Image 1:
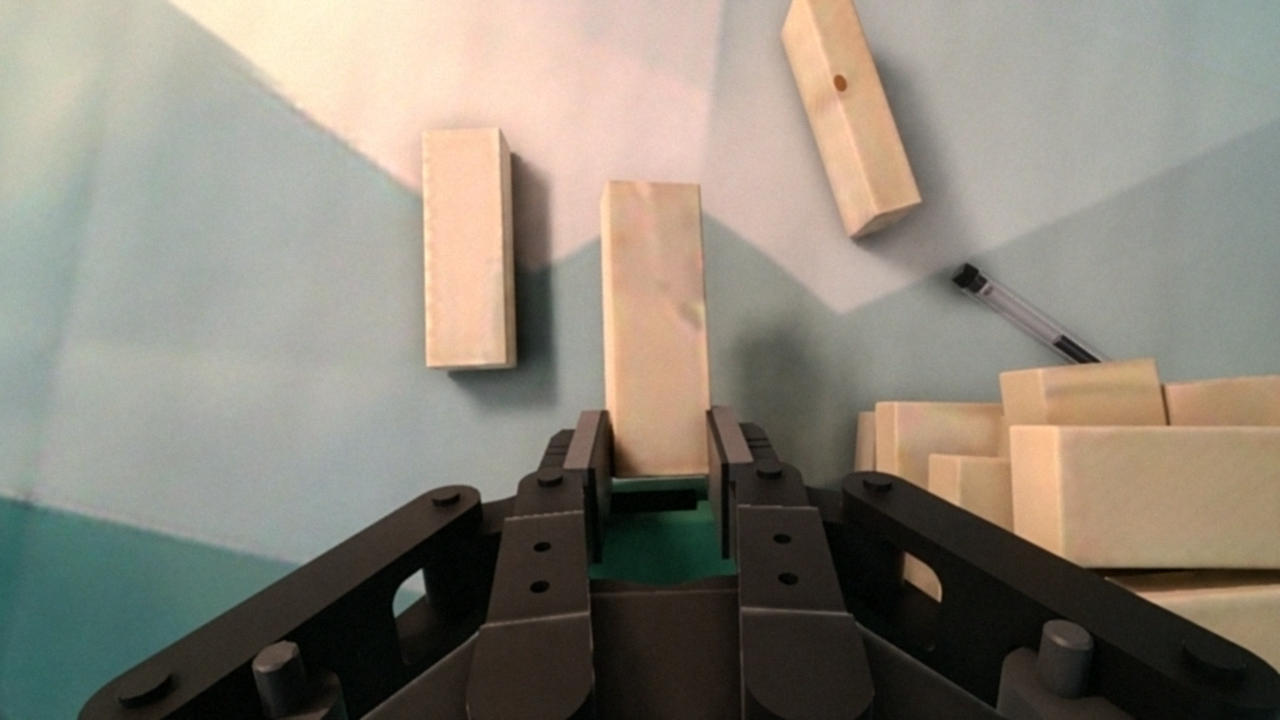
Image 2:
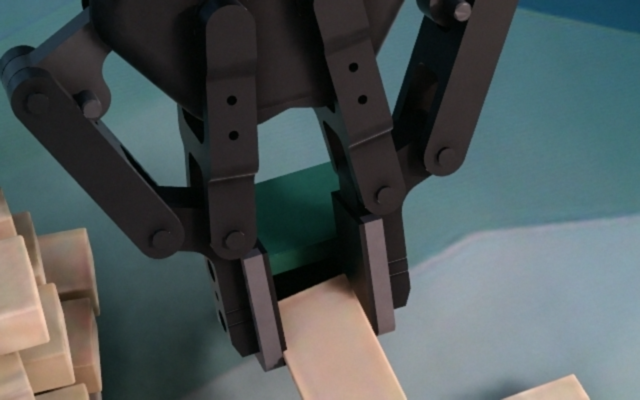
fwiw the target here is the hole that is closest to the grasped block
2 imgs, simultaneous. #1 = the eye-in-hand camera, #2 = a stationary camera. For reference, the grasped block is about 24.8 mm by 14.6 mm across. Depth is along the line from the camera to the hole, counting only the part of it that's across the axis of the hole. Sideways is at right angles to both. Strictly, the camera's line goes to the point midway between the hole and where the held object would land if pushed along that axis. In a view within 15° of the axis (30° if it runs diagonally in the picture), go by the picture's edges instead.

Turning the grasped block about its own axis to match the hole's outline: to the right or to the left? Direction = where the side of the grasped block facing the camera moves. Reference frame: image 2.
right
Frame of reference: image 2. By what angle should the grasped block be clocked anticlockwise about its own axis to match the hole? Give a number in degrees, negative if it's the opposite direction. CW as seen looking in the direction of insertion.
-11
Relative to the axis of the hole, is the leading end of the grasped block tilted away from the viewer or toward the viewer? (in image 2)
toward
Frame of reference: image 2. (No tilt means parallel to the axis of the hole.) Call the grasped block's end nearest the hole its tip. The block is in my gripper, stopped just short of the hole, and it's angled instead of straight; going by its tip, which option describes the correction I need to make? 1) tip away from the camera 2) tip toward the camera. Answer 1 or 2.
1
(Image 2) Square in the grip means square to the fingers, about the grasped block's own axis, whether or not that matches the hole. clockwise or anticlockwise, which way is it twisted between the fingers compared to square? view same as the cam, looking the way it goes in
anticlockwise
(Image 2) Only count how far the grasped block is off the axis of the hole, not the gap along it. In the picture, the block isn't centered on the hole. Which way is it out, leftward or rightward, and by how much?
Leftward, 4 mm
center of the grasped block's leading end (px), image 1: [659, 475]
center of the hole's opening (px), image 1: [646, 501]
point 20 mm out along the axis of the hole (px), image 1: [643, 423]
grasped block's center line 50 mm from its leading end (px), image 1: [652, 283]
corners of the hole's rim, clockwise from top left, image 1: [598, 492], [695, 488], [700, 510], [593, 514]
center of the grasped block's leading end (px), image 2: [308, 303]
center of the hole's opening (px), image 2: [312, 284]
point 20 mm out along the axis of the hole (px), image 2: [337, 327]
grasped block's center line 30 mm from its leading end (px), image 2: [347, 388]
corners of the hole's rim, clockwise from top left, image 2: [266, 277], [351, 250], [356, 292], [273, 319]
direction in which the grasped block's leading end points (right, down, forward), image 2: [-0.36, -0.71, 0.61]
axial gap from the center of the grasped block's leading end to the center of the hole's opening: 0.6 cm
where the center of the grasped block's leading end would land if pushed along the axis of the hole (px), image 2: [300, 290]
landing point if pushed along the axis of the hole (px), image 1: [661, 499]
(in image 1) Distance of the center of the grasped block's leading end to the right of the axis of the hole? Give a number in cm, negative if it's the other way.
0.4
